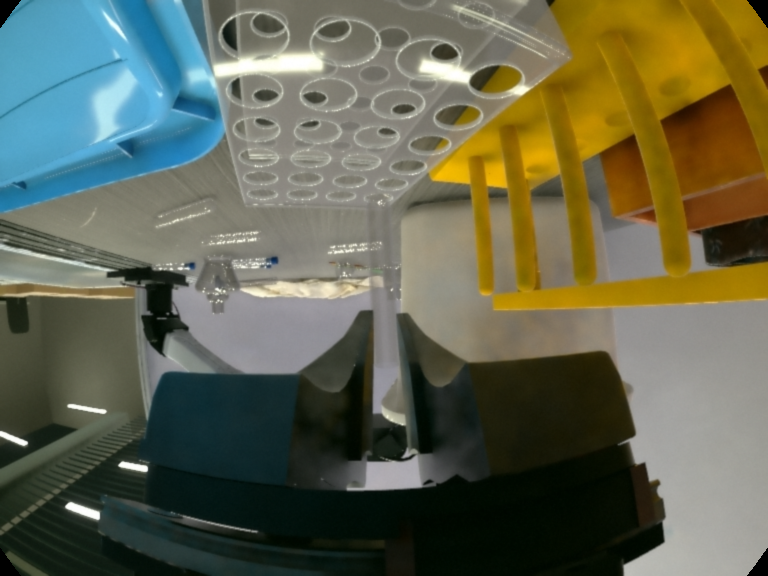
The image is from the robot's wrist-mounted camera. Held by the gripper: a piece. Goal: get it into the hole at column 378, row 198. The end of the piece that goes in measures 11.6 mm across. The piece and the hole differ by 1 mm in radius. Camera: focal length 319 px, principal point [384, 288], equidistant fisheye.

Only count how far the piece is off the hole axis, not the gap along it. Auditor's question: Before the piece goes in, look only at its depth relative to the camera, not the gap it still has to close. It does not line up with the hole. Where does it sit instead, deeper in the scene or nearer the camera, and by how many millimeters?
Nearer the camera, 9 mm
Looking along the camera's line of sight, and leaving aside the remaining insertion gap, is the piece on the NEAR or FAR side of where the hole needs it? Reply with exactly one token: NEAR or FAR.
NEAR
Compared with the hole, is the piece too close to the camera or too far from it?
Too close
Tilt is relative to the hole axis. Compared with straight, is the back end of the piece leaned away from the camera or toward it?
Away from the camera
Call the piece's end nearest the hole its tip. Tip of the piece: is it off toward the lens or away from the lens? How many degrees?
Toward the lens, 5.9°
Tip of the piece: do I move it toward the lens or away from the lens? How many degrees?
Away from the lens, 5.9°
